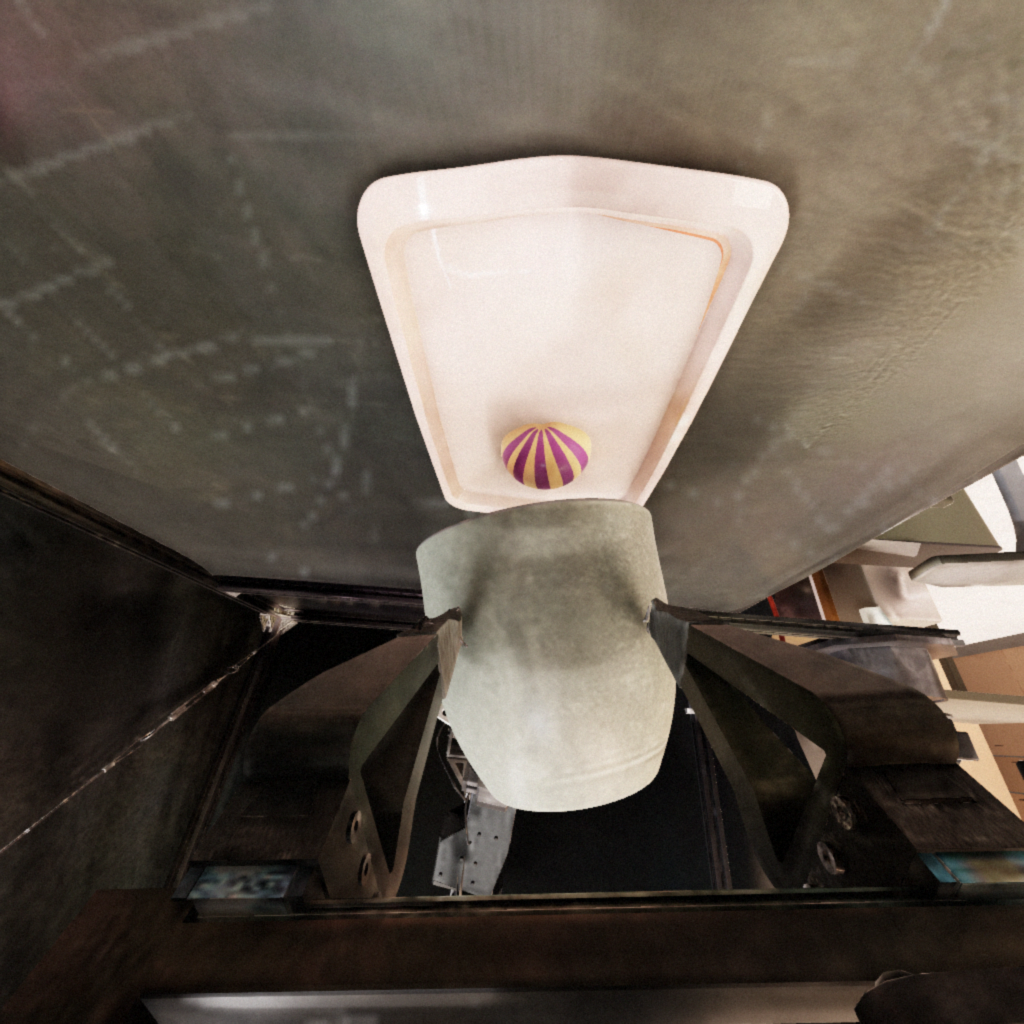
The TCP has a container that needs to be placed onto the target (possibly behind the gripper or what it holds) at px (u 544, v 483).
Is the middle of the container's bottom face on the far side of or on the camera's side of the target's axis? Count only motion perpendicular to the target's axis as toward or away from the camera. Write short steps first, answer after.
Leading end at (534, 539), target at (544, 483)
Gap along the axis ≈ 38.7 mm
Pushed straight on, it lands at (537, 481)
Its miss has a component of 2.2 px towards the camera
Scale that way ≈ 0.95 px/mm
Offset = 2.2 / 0.95 = 2.3 mm
So: camera's side
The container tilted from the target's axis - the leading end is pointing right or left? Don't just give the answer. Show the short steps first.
Leading end at (534, 539)
50 mm back along its center line: (550, 634)
If it were straight, that would be at (528, 632)
The difference has a component of 22.3 px right
At about 2.04 px/mm, that's 22.3 / 2.04 = 10.9 mm
Its rear end leans asin(10.9 / 50) = 13° that way, so its leading end points left
So: left
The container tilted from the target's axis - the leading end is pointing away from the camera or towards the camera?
towards
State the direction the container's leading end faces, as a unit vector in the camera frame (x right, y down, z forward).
[-0.14, -0.94, 0.32]
